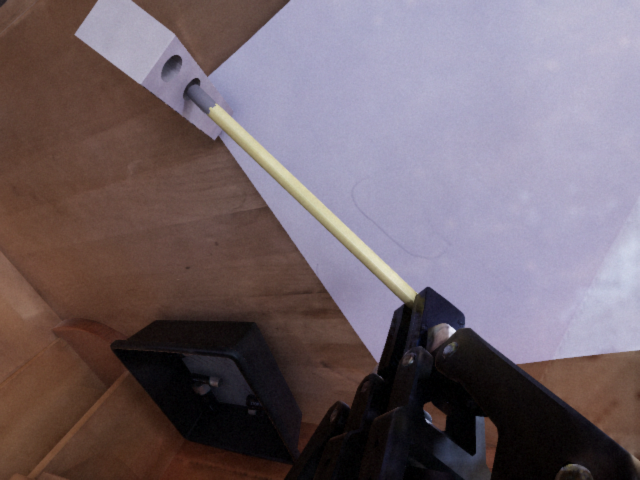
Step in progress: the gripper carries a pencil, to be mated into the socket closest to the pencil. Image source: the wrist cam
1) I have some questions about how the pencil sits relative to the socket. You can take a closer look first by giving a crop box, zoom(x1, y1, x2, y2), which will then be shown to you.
zoom(150, 40, 250, 140)
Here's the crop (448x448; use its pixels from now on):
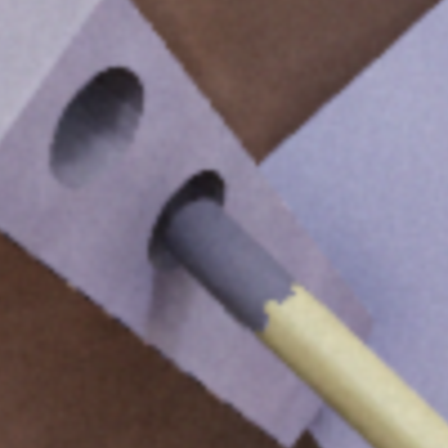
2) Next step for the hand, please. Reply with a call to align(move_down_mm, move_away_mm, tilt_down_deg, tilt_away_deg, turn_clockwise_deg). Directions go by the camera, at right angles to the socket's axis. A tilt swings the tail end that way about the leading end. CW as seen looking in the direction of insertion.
align(-0.2, 0.5, -6, 9, 0)
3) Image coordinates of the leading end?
(189, 225)
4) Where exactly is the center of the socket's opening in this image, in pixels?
(187, 221)
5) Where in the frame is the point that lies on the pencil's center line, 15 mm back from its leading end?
(289, 320)
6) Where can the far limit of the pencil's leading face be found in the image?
(206, 239)
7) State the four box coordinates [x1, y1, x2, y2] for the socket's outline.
[147, 169, 226, 272]
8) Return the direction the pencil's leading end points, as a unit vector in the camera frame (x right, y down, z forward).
[-0.72, -0.69, 0.08]
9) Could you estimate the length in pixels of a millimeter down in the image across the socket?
9.6
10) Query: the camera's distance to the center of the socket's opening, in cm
18.9 cm
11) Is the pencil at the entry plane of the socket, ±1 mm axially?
yes
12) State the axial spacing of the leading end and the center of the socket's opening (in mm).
0.6
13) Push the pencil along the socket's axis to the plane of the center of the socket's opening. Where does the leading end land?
(184, 221)
